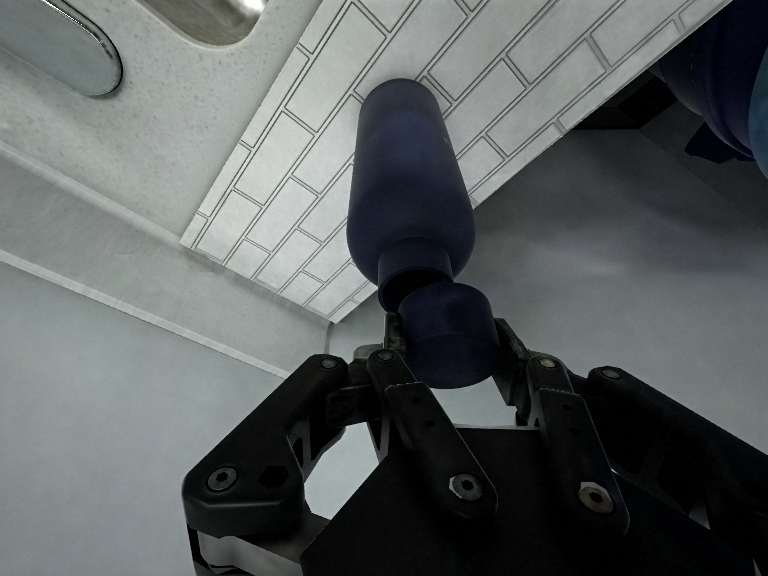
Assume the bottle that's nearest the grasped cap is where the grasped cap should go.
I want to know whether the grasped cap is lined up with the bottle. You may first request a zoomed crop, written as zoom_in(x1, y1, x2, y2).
zoom_in(320, 190, 510, 380)
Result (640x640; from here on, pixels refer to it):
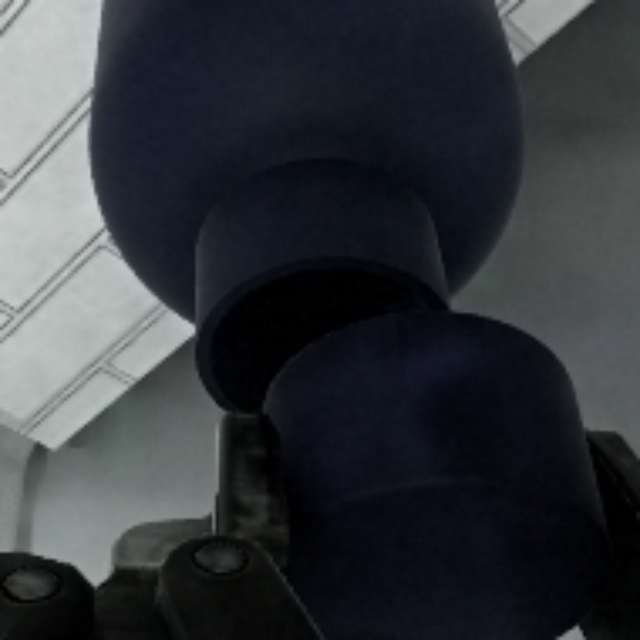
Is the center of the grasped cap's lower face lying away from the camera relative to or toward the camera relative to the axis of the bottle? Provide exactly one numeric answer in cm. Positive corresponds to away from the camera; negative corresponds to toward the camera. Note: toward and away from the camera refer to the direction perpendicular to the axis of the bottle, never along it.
0.5
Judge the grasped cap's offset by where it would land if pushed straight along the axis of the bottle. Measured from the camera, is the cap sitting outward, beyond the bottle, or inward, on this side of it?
Outward
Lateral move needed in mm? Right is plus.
-11 mm
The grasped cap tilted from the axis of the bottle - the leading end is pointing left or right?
Right
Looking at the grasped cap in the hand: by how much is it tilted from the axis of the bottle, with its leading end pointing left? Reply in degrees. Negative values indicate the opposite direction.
-2
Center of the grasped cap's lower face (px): (415, 415)
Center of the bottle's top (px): (325, 355)
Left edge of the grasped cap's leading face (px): (262, 430)
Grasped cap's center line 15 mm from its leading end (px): (426, 505)
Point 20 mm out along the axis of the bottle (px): (336, 466)
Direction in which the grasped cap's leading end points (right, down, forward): [0.02, -0.72, 0.69]
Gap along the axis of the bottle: 0.8 cm
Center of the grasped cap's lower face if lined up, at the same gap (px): (330, 400)
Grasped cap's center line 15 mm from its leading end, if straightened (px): (429, 503)
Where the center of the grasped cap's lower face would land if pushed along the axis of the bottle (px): (408, 370)
